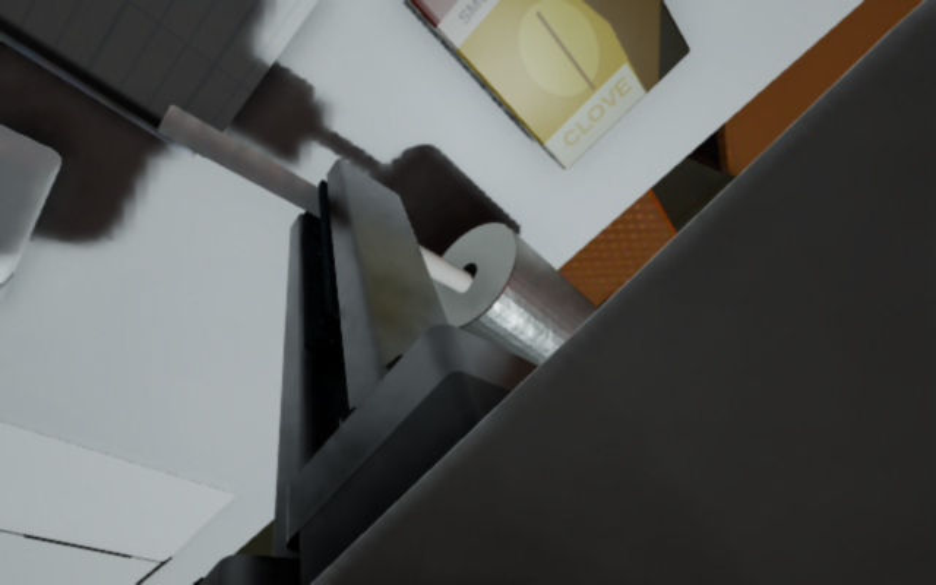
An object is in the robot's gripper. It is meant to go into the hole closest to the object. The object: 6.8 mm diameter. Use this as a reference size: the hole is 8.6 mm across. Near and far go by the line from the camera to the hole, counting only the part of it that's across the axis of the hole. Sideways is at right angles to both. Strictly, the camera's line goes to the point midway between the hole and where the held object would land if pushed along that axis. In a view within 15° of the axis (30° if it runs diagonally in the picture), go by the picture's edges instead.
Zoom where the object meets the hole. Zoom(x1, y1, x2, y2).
zoom(370, 210, 520, 360)
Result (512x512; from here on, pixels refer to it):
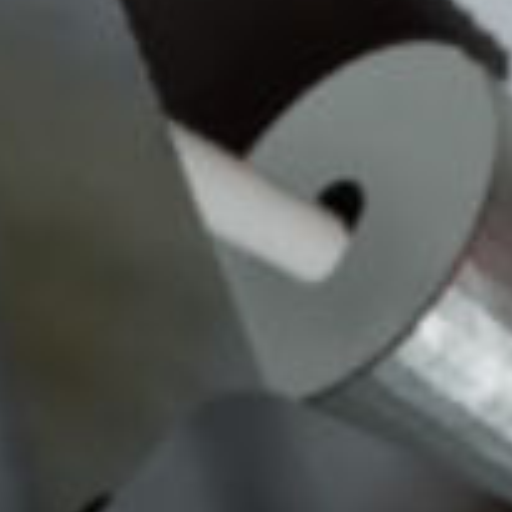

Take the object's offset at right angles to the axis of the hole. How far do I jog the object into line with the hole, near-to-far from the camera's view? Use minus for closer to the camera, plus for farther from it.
+10 mm

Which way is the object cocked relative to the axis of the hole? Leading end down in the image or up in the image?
Up

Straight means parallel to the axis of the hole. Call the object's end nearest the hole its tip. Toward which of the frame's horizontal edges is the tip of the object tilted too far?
Toward the top edge

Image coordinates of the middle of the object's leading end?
[324, 250]

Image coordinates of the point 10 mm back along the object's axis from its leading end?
[241, 204]

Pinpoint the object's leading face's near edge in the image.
[340, 262]

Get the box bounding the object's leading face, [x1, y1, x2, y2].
[300, 216, 349, 283]

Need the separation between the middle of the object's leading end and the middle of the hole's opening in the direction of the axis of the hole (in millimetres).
5

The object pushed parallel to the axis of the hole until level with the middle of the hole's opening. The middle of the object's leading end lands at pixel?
[359, 276]
